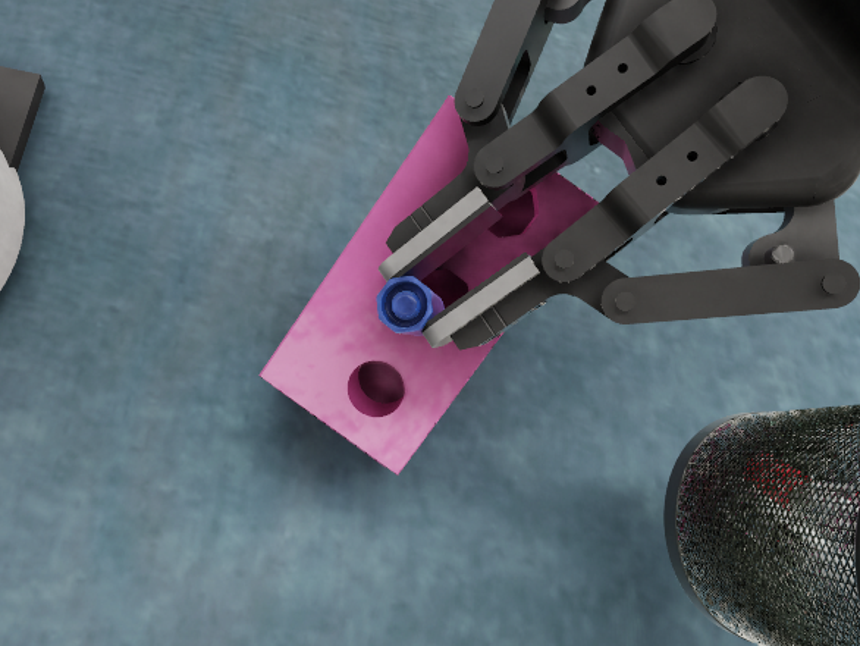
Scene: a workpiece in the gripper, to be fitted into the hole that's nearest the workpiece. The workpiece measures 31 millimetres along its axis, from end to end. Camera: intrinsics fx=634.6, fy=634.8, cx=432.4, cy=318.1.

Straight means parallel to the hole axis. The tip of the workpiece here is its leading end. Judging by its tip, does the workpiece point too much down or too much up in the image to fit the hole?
down
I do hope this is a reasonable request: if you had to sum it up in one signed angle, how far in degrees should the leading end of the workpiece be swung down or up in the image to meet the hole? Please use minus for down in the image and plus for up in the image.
+11°
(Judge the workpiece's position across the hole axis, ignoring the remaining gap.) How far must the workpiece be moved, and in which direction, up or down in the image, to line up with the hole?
4 mm up
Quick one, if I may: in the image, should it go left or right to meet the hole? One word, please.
right
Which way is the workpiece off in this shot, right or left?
It's off to the left.
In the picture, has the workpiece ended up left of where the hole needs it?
Yes
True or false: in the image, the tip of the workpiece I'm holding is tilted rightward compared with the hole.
True
